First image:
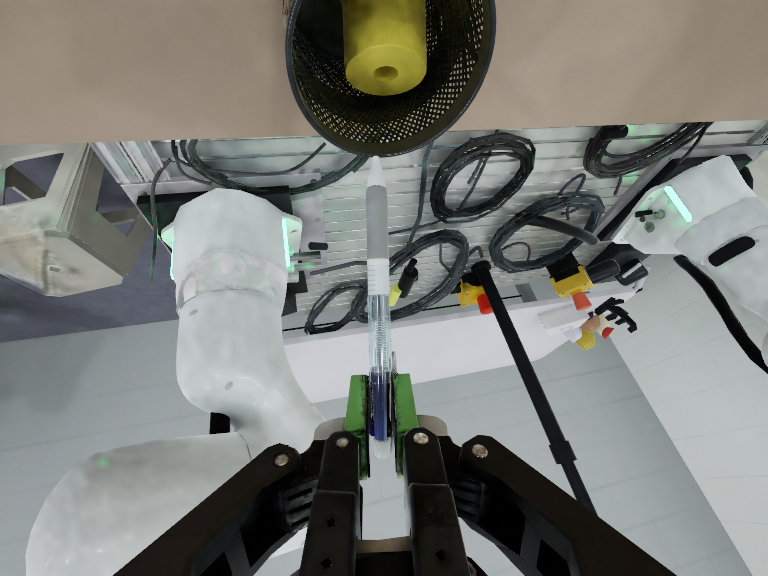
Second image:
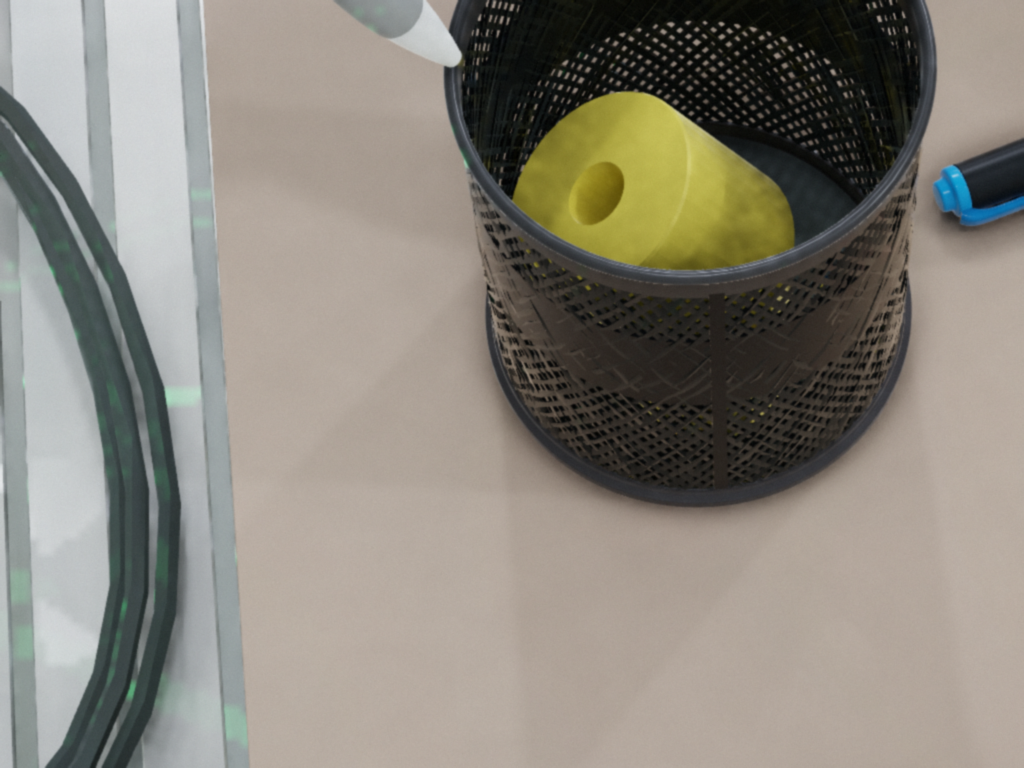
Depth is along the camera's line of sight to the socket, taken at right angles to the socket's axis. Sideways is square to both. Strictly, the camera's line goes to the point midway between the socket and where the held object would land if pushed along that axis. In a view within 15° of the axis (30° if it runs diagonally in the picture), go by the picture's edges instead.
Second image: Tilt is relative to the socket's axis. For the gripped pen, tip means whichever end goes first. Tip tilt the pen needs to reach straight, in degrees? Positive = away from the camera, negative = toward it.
-2°
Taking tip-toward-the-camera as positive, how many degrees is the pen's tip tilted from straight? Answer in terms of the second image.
-2 degrees
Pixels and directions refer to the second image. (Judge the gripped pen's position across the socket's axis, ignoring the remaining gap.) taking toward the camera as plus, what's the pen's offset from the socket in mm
-4 mm
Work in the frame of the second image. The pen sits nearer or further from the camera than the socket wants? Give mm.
Further, 4 mm.
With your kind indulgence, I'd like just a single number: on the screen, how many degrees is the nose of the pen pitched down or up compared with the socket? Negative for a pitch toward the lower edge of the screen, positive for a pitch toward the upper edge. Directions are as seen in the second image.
-4°
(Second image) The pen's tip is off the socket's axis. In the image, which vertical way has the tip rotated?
Down
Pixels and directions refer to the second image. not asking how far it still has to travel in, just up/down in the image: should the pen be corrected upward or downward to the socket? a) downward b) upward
a
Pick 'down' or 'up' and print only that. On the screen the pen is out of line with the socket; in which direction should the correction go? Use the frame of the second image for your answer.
down
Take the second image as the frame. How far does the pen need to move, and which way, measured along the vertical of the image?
5 mm toward the bottom
